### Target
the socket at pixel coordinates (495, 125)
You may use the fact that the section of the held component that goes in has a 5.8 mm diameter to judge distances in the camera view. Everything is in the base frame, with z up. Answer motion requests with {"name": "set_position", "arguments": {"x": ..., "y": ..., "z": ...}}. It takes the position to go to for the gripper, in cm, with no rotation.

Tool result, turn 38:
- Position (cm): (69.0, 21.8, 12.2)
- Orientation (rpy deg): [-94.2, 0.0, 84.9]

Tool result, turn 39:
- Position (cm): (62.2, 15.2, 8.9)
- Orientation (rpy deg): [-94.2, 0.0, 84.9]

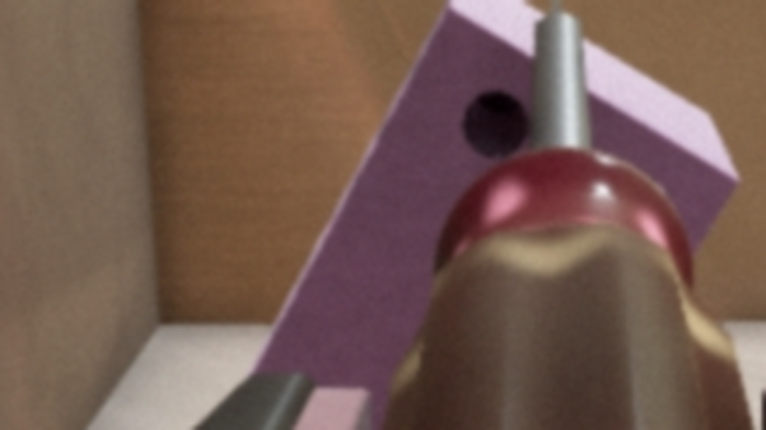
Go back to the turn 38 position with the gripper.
{"name": "set_position", "arguments": {"x": 69.0, "y": 21.8, "z": 12.2}}

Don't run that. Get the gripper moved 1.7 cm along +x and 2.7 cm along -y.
{"name": "set_position", "arguments": {"x": 63.9, "y": 12.5, "z": 8.9}}

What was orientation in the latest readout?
[-94.2, 0.0, 84.9]
